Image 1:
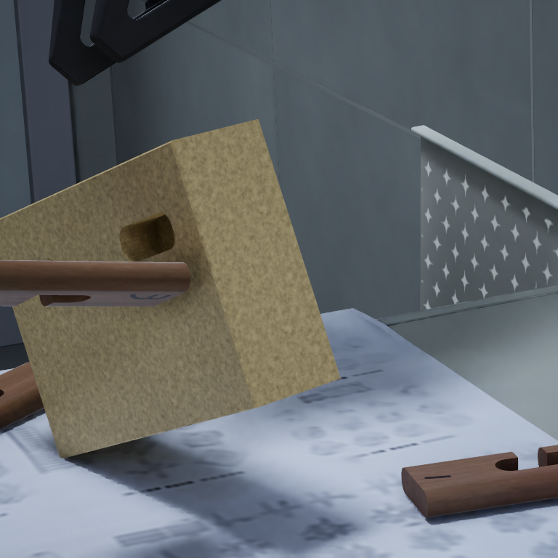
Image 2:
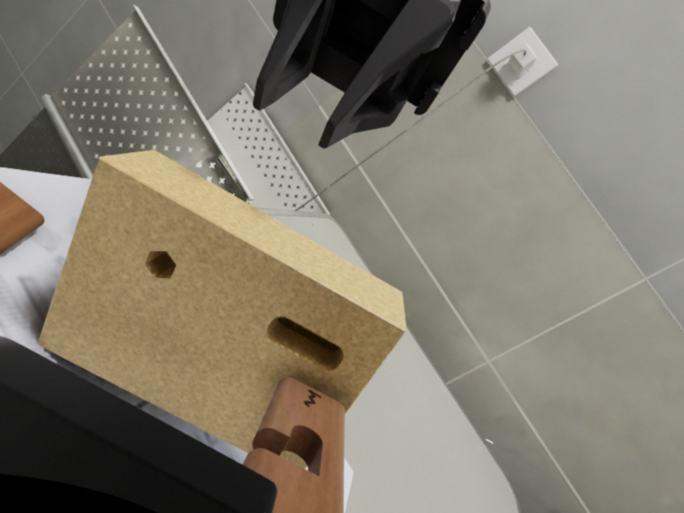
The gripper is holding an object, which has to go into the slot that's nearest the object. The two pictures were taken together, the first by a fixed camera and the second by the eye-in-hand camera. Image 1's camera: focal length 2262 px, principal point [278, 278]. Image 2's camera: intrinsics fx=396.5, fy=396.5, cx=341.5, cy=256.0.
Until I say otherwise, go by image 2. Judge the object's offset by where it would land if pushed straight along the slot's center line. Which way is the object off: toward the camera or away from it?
Away from the camera, 19.8 mm.
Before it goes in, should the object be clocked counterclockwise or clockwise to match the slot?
clockwise
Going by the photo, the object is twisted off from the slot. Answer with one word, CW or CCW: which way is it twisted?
CCW
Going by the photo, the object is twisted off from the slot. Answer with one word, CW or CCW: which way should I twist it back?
CW
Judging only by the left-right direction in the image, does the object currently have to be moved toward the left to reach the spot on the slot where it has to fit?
Yes
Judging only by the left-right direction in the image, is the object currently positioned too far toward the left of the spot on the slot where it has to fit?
No
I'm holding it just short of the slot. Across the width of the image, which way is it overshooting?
To the right.
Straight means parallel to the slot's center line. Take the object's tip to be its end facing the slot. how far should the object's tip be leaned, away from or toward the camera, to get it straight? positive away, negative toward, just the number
-15°
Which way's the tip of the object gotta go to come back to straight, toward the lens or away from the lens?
Toward
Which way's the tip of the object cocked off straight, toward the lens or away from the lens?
Away
